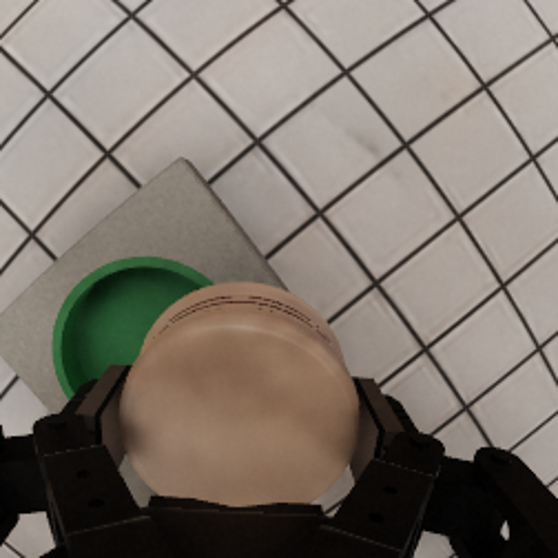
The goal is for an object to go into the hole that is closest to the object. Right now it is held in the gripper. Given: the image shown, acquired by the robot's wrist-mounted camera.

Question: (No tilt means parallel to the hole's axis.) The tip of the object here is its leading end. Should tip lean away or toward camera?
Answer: away

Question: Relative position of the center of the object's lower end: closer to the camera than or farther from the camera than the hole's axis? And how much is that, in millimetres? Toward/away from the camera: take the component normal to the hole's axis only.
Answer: closer, 11.6 mm

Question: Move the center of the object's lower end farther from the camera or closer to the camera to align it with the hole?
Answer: farther

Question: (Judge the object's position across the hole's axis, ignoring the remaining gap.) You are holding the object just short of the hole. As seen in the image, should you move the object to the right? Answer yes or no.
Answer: No

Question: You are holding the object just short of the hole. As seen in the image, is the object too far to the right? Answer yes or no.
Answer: Yes
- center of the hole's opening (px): (146, 356)
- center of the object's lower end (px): (241, 381)
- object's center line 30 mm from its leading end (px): (238, 434)
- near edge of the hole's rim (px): (169, 270)
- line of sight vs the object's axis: 27 degrees
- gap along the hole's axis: 30.2 mm
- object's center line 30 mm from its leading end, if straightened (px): (240, 423)
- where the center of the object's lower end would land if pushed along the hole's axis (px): (241, 352)
